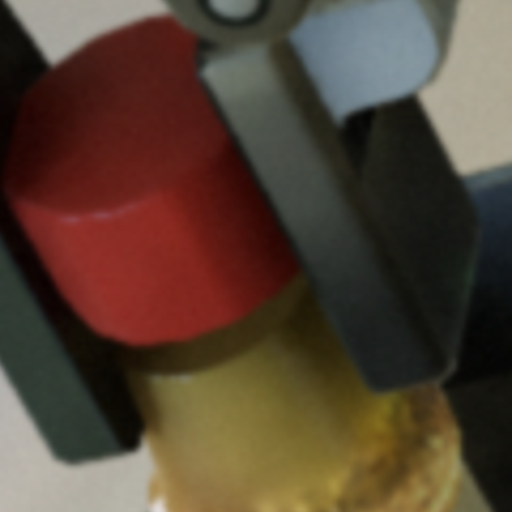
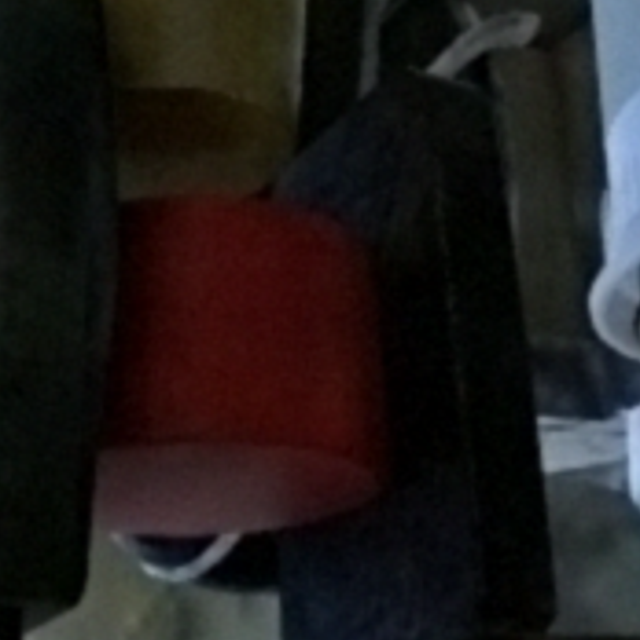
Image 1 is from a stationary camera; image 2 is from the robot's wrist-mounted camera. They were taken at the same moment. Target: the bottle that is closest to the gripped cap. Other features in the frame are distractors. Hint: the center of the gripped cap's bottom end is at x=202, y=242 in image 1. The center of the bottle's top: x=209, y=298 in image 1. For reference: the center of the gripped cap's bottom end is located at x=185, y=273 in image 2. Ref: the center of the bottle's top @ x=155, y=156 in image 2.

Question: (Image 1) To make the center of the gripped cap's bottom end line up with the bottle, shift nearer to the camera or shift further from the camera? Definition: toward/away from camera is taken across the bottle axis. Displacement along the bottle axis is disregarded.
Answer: Further

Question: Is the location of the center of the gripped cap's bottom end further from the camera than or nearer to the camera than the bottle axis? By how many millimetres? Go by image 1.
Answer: 3 mm nearer

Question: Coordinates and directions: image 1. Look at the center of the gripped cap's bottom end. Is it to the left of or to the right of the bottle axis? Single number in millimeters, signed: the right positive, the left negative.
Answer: 2

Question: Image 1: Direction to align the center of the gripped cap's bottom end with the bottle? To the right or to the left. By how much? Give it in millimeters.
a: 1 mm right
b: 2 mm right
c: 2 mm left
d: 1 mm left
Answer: c

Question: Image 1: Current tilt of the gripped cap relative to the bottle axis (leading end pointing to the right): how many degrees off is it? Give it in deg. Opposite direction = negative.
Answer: 0

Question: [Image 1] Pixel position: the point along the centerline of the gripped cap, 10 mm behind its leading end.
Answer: x=152, y=152

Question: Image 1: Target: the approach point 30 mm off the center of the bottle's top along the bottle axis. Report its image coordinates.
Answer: x=61, y=29

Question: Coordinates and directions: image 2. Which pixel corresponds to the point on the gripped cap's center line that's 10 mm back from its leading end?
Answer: x=187, y=423

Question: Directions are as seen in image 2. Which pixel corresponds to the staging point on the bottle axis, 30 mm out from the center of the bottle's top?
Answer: x=161, y=625

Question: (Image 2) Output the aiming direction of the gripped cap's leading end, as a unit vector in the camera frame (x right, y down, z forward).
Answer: [-0.01, -0.85, 0.53]

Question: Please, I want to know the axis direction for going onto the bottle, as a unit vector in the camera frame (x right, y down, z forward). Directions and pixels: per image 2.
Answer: [-0.02, -0.86, 0.51]

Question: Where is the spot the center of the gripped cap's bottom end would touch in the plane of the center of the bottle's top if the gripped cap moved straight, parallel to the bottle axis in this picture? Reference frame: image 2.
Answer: x=182, y=173

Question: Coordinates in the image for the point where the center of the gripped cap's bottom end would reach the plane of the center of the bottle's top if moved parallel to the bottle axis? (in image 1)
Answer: x=237, y=304
